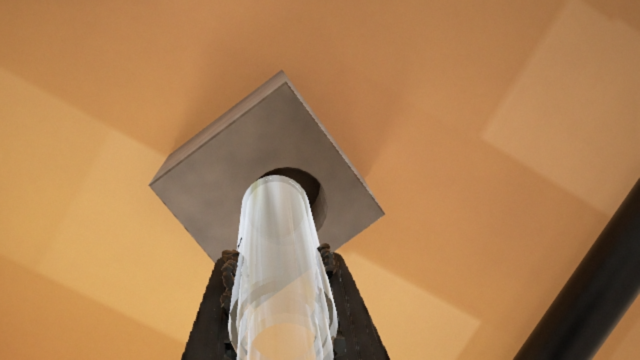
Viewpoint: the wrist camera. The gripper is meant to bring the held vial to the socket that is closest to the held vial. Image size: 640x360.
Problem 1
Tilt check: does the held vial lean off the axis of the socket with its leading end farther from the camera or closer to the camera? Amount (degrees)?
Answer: 0°

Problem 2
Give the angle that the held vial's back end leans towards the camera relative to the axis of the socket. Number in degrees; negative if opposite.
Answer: 0

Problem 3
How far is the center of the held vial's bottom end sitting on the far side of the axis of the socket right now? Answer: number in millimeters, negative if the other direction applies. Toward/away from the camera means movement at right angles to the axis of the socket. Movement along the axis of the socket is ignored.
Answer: 0

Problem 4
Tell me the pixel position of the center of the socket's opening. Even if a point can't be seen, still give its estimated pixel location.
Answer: [287, 207]

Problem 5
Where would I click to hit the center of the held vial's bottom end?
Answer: [275, 206]

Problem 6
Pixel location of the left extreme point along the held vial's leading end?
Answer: [241, 209]

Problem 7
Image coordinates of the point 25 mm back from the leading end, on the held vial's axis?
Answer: [277, 238]

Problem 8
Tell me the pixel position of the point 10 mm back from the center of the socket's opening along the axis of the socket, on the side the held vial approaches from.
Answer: [288, 218]

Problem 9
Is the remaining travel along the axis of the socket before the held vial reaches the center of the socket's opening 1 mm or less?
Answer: Yes

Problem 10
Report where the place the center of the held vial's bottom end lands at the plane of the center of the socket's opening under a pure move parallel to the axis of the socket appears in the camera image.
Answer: [275, 206]

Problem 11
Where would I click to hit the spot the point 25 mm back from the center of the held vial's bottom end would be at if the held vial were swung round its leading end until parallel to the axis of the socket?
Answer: [277, 238]
